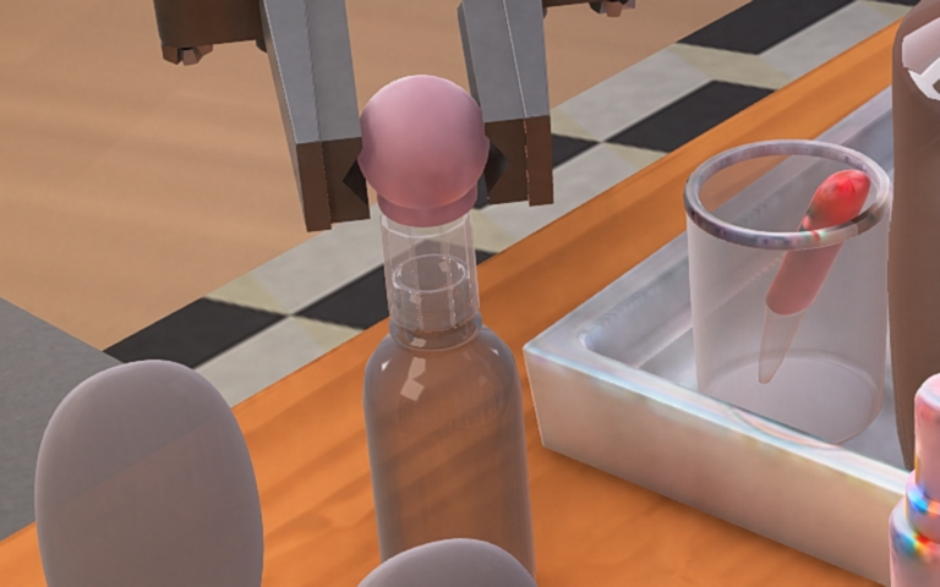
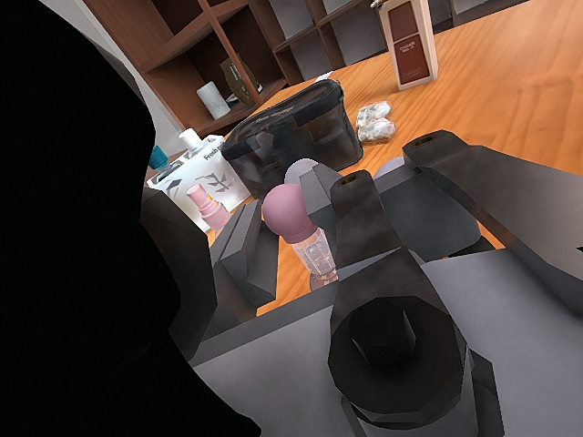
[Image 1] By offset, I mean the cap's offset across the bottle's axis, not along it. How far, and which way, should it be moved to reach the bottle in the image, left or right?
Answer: 0.8 mm left

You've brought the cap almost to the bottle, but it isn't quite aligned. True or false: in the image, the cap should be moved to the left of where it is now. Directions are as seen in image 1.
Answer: True

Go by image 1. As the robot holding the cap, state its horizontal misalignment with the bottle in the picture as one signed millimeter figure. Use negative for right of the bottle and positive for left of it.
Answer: -0.8 mm

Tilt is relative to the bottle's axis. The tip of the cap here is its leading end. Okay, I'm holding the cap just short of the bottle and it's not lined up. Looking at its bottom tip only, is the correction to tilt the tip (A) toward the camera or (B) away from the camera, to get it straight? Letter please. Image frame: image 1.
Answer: A

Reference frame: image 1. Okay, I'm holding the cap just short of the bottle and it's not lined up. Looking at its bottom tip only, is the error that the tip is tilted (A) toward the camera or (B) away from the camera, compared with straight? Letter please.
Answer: B

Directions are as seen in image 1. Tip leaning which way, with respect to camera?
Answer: Away from the camera.
